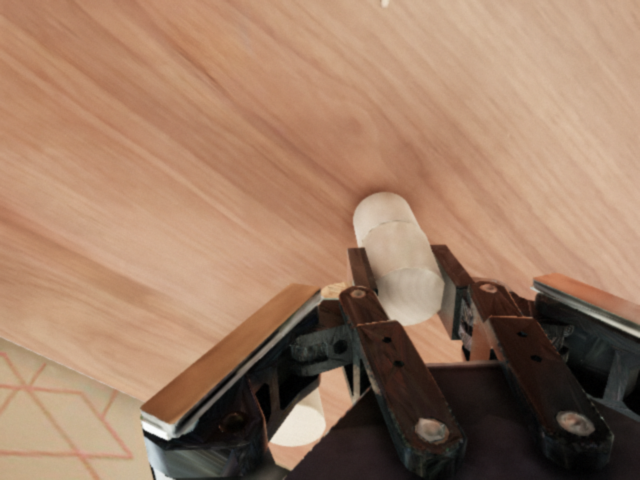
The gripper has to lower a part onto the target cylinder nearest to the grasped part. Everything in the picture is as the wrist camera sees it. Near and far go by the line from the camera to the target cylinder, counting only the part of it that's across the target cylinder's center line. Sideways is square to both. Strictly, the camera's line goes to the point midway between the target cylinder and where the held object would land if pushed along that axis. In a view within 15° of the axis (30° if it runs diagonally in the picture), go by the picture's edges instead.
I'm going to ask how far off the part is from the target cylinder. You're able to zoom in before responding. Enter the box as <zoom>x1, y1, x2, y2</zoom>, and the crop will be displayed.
<zoom>320, 190, 450, 320</zoom>
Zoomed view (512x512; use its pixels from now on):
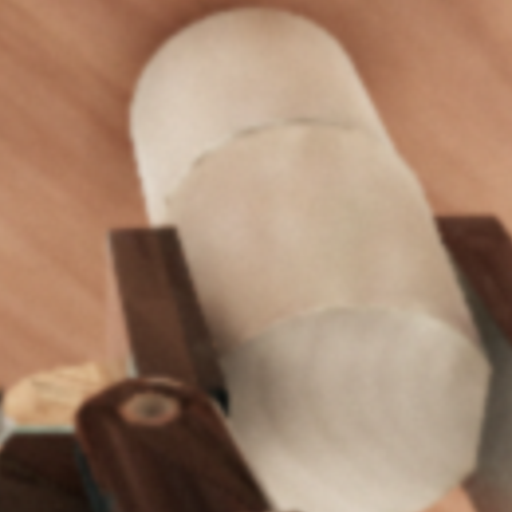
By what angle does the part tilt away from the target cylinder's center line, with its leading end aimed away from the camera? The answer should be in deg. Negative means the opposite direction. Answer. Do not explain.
-3
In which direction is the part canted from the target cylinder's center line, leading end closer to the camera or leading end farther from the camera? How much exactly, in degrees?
closer, 3°
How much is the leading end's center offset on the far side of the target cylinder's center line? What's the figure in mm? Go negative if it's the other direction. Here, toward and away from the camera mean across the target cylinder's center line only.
-2.6
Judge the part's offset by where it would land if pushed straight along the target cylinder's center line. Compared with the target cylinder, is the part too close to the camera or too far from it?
Too close
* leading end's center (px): (291, 235)
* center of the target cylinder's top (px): (287, 234)
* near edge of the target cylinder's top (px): (249, 126)
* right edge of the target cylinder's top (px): (415, 190)
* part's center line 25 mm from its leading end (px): (336, 389)
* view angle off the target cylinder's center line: 34°
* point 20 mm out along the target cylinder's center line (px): (323, 340)
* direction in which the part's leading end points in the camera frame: [-0.02, -0.56, 0.83]
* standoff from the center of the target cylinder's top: 4.3 mm
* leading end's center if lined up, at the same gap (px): (294, 255)
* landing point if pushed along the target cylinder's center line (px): (284, 214)
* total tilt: 4°
